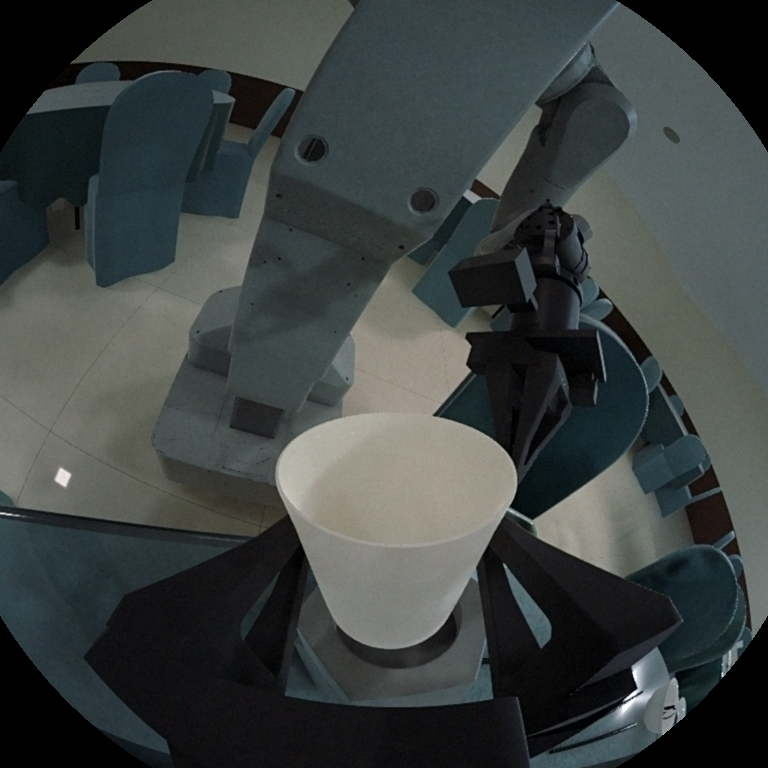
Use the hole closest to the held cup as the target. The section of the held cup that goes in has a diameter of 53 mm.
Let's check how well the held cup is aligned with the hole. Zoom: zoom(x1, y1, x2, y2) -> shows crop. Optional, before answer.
zoom(250, 400, 560, 710)
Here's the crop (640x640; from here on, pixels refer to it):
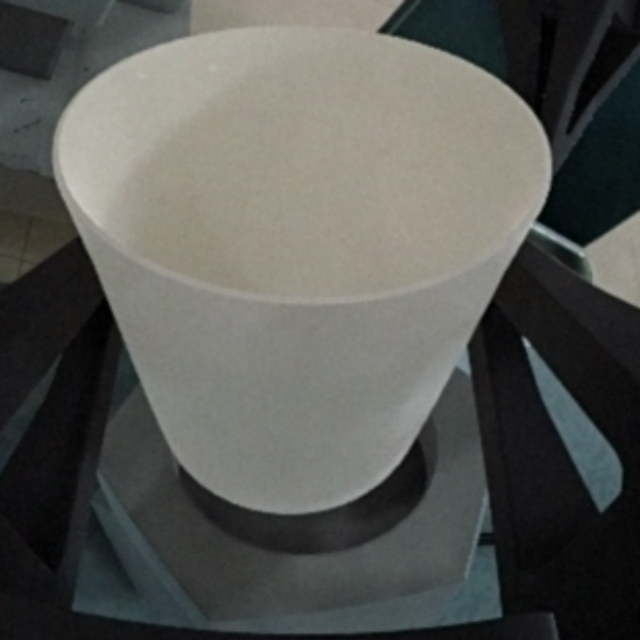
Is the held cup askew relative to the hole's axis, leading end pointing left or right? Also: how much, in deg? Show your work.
Leading end at [288, 412]
50 mm back along its center line: [298, 239]
If it were straight, that would be at [296, 240]
The difference has a component of 1.7 px right
At about 6.55 px/mm, that's 1.7 / 6.55 = 0.3 mm
Its back end leans asin(0.3 / 50) = 0° that way
Answer: 0 degrees
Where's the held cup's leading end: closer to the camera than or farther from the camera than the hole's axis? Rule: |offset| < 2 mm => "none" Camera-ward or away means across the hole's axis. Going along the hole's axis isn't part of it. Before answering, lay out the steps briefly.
Leading end at [288, 412], hole at [305, 439]
Gap along the axis ≈ 15.9 mm
Pushed straight in, it lands at [286, 447]
Its miss has a component of 9.5 px closer to the camera
Scale that way ≈ 3.63 px/mm
Offset = 9.5 / 3.63 = 2.6 mm
Answer: Closer
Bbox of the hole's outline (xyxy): [171, 343, 437, 554]
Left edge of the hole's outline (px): [173, 426]
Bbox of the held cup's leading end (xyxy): [166, 325, 409, 516]
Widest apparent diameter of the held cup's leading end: 244 px
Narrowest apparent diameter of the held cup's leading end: 190 px
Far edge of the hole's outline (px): [311, 343]
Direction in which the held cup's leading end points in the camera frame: [-0.02, 0.95, 0.30]
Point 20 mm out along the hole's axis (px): [310, 392]
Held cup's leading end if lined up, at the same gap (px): [309, 403]
